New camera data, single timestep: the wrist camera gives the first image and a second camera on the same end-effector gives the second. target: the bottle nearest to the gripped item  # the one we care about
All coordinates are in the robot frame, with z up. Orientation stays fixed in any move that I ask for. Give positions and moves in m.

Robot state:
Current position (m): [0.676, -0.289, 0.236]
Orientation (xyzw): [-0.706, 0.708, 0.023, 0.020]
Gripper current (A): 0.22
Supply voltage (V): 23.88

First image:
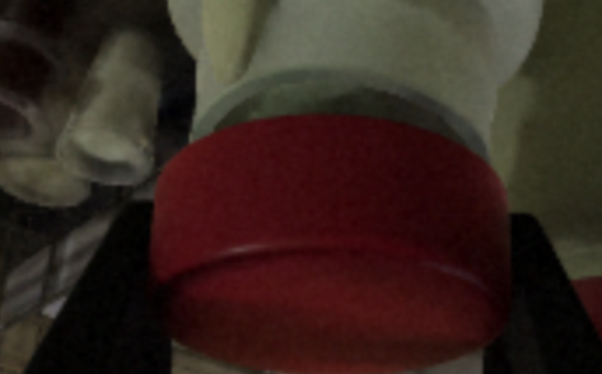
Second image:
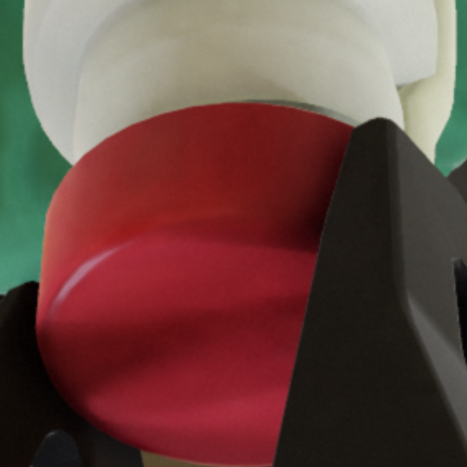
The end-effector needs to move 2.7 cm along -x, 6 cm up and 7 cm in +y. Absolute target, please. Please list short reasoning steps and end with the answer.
Now at [0.676, -0.289, 0.236]
Move by [-0.027, 0.070, 0.060]
x: 0.676 - 0.027 = 0.649
y: -0.289 + 0.070 = -0.219
z: 0.236 + 0.060 = 0.296
Answer: [0.649, -0.219, 0.296]

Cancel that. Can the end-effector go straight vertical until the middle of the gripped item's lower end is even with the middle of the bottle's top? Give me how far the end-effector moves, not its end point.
[0.000, 0.000, -0.005]
